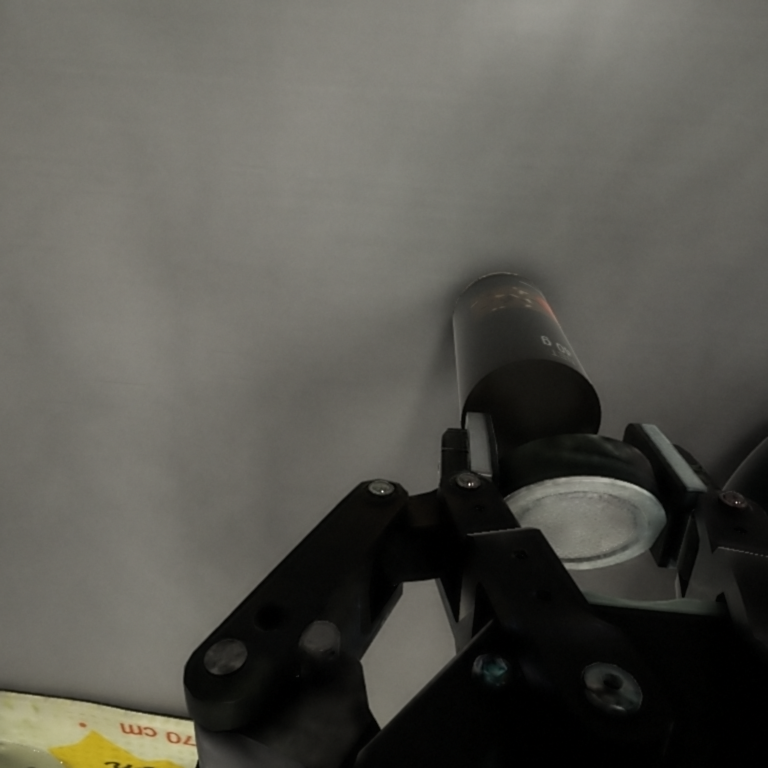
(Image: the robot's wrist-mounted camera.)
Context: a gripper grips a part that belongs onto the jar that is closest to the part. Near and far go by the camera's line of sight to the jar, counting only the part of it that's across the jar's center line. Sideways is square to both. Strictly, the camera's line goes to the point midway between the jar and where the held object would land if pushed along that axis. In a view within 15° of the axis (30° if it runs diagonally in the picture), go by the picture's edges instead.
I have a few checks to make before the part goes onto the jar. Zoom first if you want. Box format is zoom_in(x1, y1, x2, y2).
zoom_in(340, 230, 720, 610)
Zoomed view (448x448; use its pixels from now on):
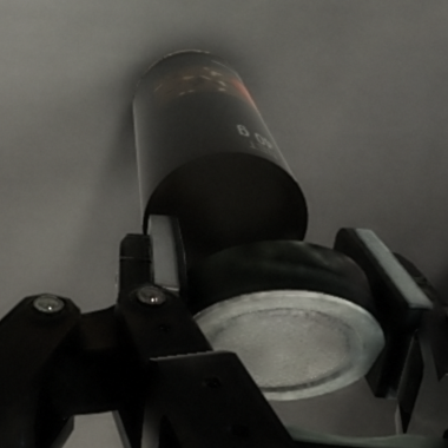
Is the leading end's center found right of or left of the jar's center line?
right
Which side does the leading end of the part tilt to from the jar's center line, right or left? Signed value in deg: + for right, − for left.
7
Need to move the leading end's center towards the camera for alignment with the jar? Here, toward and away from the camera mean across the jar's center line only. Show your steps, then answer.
Leading end at (267, 300), jar at (224, 225)
Gap along the axis ≈ 25.9 mm
Pushed straight on, it lands at (246, 237)
Its miss has a component of 17.6 px away from the camera
Scale that way ≈ 3.44 px/mm
Offset = 17.6 / 3.44 = 5.1 mm
Answer: yes
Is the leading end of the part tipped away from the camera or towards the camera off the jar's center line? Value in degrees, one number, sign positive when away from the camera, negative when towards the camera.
-17
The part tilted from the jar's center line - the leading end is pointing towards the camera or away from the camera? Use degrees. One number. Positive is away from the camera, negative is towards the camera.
-17
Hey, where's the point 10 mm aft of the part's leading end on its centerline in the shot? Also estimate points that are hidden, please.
(274, 341)
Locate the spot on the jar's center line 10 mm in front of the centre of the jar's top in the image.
(230, 247)
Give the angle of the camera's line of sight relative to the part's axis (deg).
56°
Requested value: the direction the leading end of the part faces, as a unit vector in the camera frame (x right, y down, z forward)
[0.08, -0.71, 0.70]
